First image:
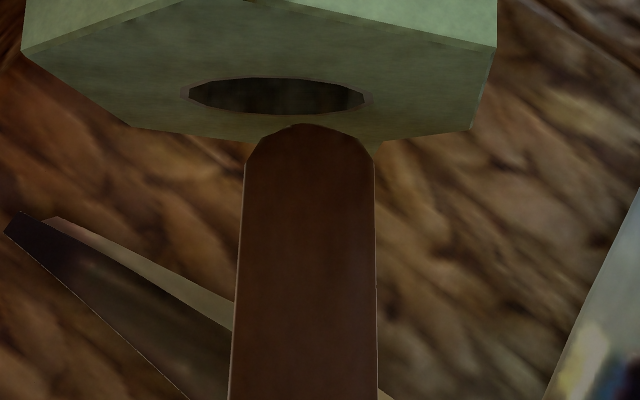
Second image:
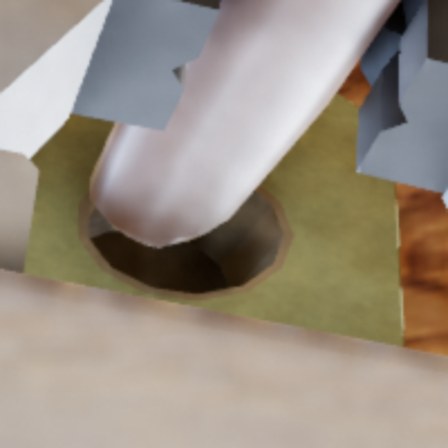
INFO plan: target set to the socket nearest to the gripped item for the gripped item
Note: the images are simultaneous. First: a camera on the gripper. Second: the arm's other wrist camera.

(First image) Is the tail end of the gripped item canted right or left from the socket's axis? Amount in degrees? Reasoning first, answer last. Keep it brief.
Leading end at (309, 135)
20 mm back along its center line: (304, 292)
If it were straight, that would be at (301, 292)
The difference has a component of 3.0 px right
At about 8.11 px/mm, that's 3.0 / 8.11 = 0.4 mm
Its tail end leans asin(0.4 / 20) = 1° that way, so its leading end points left
=> right, 1°

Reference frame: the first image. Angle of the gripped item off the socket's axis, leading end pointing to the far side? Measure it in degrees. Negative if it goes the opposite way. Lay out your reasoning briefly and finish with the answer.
If it were straight, the gripped item would be seen about 76° from end-on
It's seen about 74° from end-on
Its tail end leans 76 - 74 = 2° to the near side, so its leading end points to the far side
=> 2

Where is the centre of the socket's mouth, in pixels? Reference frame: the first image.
(274, 97)

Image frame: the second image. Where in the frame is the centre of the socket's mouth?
(188, 228)

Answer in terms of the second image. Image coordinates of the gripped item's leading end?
(157, 204)

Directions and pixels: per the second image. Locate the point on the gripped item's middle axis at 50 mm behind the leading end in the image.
(273, 29)

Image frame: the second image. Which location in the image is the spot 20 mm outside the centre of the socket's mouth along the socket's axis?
(234, 166)

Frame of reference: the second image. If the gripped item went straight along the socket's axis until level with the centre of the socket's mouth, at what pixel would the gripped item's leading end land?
(148, 218)

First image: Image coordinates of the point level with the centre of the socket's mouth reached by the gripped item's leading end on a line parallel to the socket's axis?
(311, 100)

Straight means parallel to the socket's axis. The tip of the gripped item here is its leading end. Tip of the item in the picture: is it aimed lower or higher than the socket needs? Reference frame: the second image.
higher

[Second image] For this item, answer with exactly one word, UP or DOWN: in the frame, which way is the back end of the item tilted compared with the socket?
DOWN
